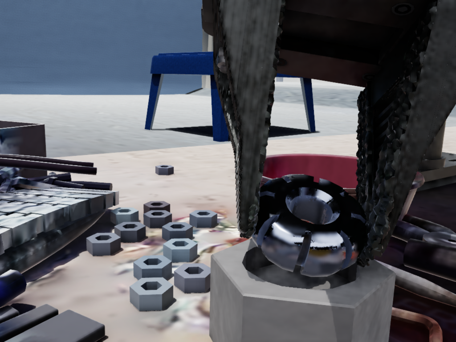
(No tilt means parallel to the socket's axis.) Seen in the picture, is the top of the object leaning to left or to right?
right

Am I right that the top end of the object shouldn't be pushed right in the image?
Yes

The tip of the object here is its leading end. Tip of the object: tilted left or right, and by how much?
Left by 10°

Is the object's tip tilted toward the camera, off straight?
No.
